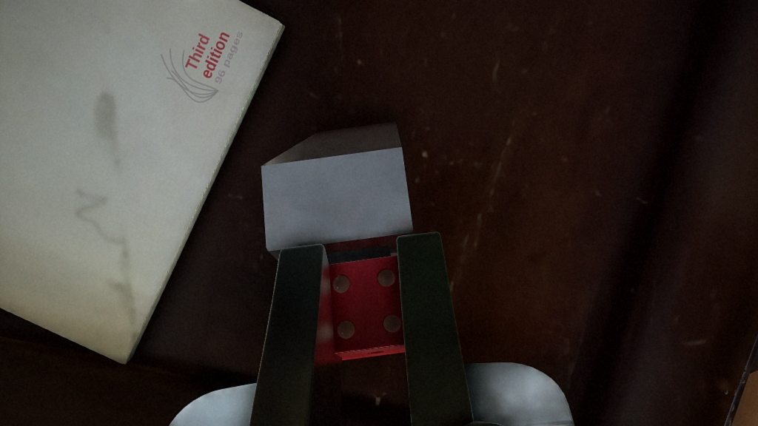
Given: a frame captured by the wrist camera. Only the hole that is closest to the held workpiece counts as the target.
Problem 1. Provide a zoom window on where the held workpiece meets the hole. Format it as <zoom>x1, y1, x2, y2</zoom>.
<zoom>250, 190, 480, 420</zoom>
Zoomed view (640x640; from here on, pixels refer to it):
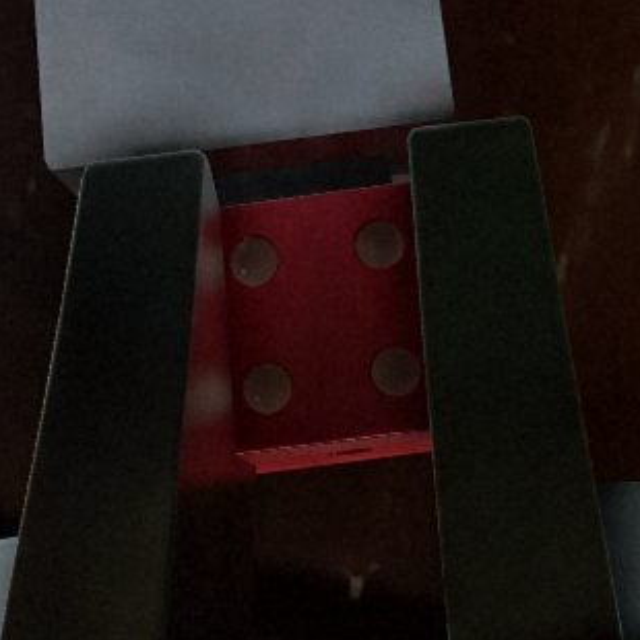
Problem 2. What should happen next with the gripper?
Shift the held workpiece 2.7 mm to the left and 9.3 mm away from the viewer. Then slide it straight in.
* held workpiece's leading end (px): [321, 218]
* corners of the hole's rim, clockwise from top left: [143, 185], [385, 154], [398, 207], [184, 235]
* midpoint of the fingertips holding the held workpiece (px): [327, 260]
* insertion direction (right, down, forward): [-0.11, -0.95, 0.30]
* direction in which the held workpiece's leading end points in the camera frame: [-0.12, -0.95, 0.30]
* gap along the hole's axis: 3.9 mm
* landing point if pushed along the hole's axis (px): [315, 159]
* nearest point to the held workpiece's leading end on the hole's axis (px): [284, 252]
